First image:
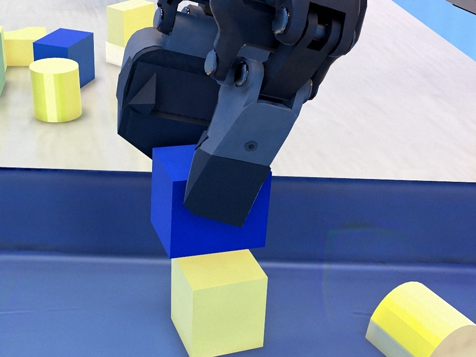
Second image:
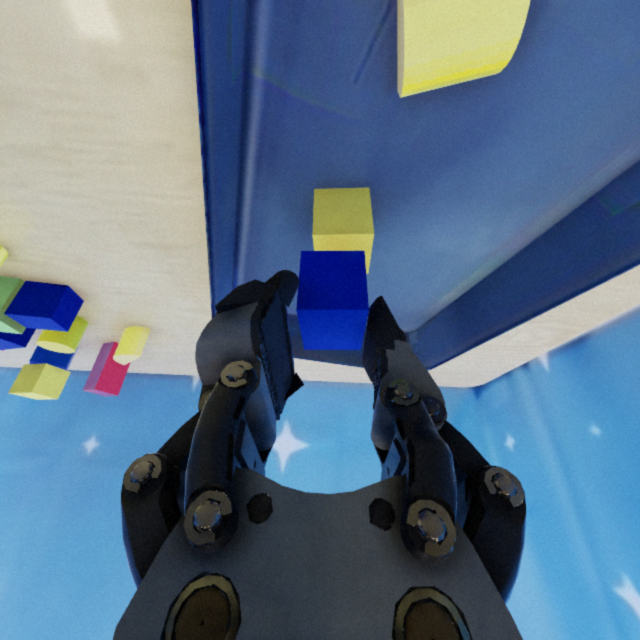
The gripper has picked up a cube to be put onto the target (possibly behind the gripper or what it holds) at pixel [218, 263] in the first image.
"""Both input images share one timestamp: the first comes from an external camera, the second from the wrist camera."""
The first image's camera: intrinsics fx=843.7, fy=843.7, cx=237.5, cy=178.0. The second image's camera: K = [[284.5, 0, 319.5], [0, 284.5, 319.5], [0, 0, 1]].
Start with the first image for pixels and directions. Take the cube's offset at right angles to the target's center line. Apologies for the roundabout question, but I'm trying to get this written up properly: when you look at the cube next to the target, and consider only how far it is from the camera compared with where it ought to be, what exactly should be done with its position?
Move it closer to the camera
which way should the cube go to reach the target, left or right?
right
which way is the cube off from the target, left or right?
left
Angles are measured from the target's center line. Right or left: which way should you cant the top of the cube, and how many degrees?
Left, 2 degrees
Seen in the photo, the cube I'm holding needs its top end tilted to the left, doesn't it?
Yes
